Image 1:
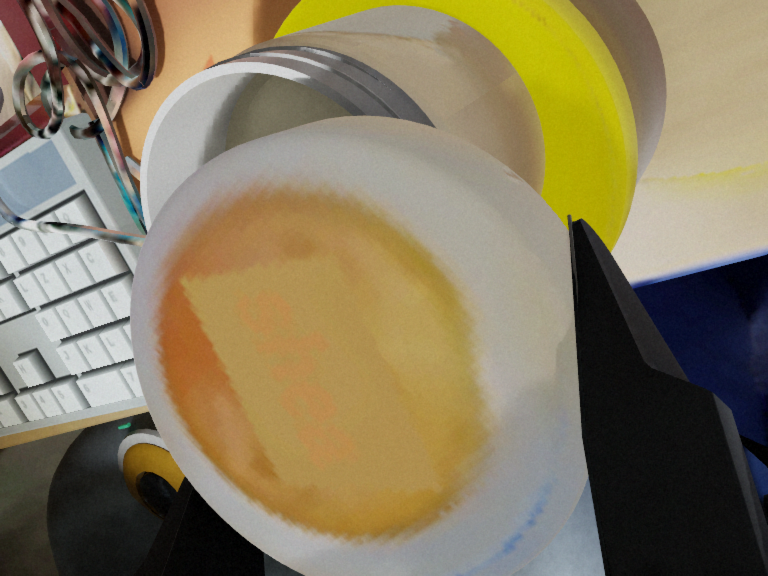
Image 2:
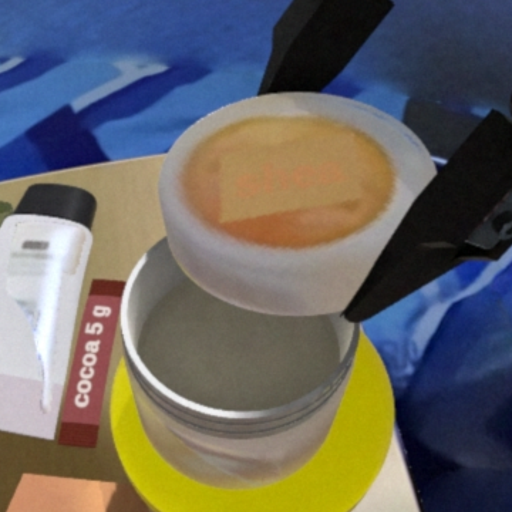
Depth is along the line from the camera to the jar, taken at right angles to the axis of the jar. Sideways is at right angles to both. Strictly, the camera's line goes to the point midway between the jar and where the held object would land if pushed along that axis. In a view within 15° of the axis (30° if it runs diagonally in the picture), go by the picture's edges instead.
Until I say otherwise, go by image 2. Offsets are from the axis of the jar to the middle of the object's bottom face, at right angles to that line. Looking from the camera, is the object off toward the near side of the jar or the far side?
Far side
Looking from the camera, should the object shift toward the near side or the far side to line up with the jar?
Near side
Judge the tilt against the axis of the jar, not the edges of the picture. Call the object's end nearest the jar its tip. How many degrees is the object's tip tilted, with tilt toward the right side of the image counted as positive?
7°
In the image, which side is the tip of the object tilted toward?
Right
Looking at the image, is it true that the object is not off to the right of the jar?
No
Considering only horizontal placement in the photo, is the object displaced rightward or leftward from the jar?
It's displaced rightward.
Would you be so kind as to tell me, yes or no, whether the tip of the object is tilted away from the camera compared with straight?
No
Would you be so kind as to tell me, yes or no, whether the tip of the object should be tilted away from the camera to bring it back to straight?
Yes
